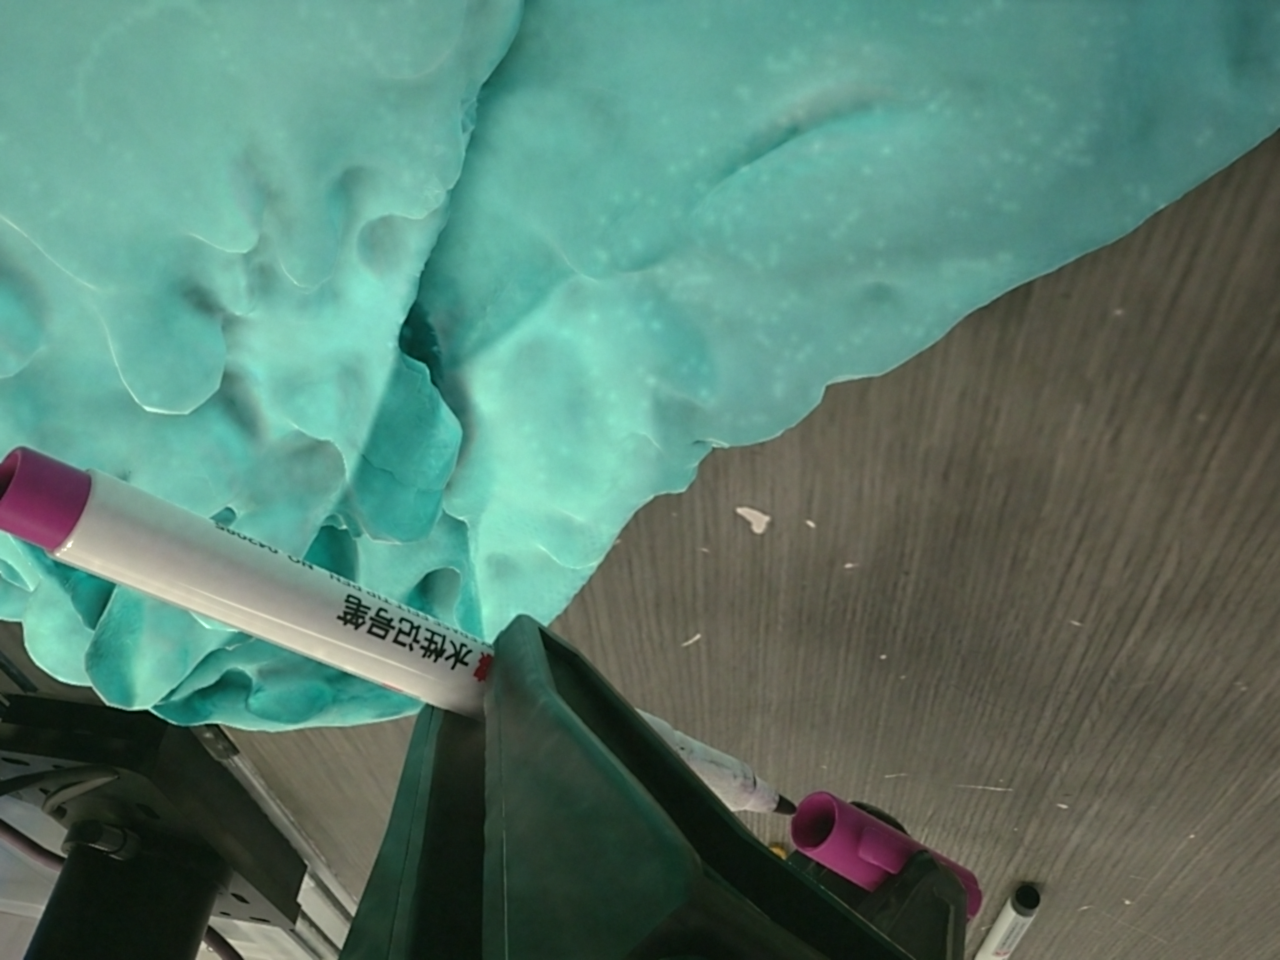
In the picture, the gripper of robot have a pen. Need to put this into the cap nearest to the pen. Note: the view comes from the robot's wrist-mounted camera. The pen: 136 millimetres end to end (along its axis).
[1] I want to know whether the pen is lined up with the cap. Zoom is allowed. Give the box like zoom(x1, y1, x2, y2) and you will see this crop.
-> zoom(660, 670, 900, 910)
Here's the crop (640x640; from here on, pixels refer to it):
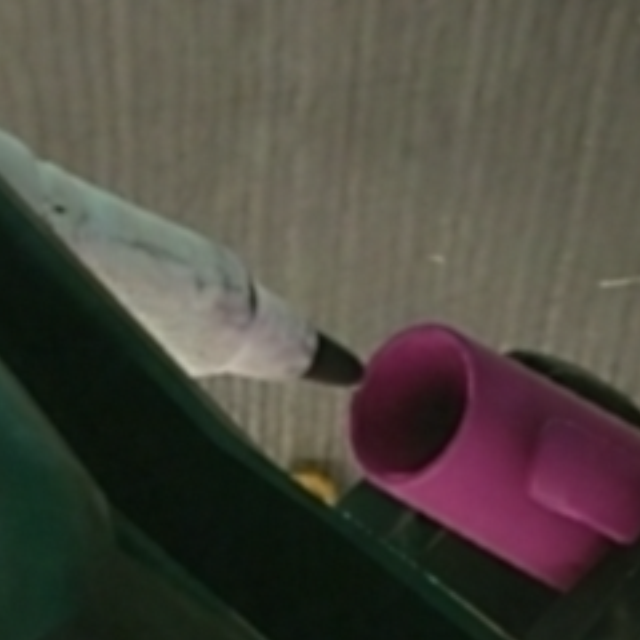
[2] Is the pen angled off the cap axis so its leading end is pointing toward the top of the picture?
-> Yes
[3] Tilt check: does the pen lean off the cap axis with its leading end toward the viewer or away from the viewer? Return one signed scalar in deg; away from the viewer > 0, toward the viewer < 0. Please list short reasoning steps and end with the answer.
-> Leading end at (359,376)
20 mm back along its center line: (161,293)
If it were straight, that would be at (144,253)
The difference has a component of 30.8 px toward the viewer
At about 10.62 px/mm, that's 30.8 / 10.62 = 2.9 mm
Its back end leans asin(2.9 / 20) = 8° that way, so its leading end points away from the viewer
So: +8
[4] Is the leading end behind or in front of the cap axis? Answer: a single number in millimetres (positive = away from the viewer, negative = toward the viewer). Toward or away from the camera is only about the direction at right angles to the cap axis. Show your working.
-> Leading end at (359,376), cap at (410,402)
Gap along the axis ≈ 1.5 mm
Pushed straight in, it lands at (374,384)
Its miss has a component of 39.7 px away from the viewer
Scale that way ≈ 11.2 px/mm
Offset = 39.7 / 11.2 = 3.5 mm
So: +3.5
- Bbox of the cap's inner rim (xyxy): [354, 333, 466, 471]
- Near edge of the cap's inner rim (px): (456,428)
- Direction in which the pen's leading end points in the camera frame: [0.67, 0.41, 0.62]
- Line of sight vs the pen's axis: 39°
